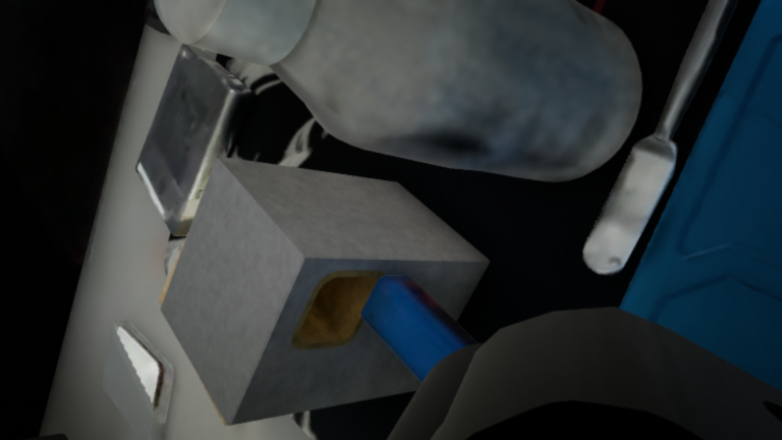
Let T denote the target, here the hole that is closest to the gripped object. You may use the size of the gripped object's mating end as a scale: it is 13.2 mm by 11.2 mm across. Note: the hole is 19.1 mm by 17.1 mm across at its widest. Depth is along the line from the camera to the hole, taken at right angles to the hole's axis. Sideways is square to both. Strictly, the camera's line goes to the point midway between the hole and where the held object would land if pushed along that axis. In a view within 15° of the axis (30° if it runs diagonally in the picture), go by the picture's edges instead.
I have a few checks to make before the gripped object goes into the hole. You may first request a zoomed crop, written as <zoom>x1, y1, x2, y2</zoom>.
<zoom>200, 140, 490, 430</zoom>
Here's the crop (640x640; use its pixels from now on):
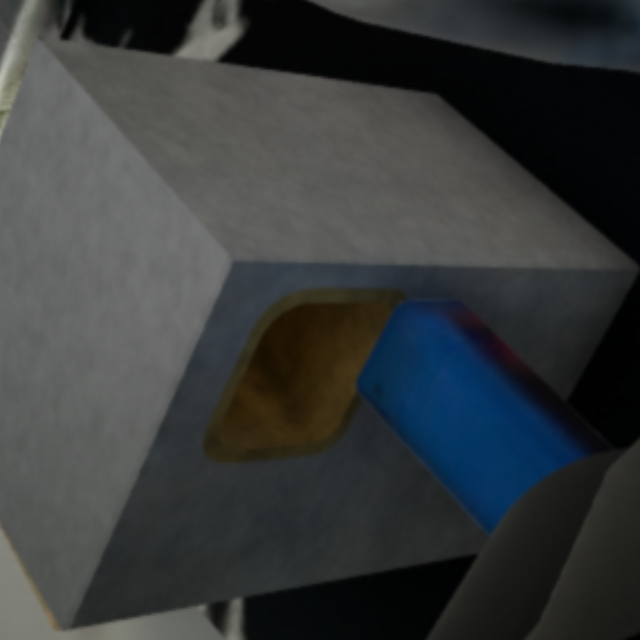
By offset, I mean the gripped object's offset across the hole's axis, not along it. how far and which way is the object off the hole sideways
10 mm right
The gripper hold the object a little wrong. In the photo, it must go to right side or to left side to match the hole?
Left side
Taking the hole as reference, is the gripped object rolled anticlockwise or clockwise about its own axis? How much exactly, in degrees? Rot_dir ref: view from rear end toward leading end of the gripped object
0°
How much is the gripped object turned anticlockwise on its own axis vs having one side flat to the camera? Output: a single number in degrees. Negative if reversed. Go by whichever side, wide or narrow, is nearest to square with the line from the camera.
32
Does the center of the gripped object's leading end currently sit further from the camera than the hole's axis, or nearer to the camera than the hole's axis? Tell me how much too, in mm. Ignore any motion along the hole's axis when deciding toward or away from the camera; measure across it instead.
6 mm further
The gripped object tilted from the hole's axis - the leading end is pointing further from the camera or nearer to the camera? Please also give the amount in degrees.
1° further
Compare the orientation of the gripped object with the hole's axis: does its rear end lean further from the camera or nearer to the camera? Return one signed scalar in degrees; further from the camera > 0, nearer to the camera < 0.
-1
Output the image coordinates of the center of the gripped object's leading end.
[401, 339]
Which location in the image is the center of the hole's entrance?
[305, 376]
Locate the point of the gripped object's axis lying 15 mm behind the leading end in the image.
[484, 425]
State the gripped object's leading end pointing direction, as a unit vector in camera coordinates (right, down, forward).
[-0.58, -0.52, 0.63]
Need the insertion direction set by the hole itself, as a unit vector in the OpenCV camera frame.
[-0.58, -0.53, 0.62]
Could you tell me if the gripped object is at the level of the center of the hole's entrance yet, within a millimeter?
yes
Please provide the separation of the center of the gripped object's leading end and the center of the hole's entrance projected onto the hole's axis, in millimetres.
1
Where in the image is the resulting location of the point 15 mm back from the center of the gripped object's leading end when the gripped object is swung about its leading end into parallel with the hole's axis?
[484, 426]
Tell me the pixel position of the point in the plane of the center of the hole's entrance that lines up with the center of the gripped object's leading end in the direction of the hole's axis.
[397, 335]
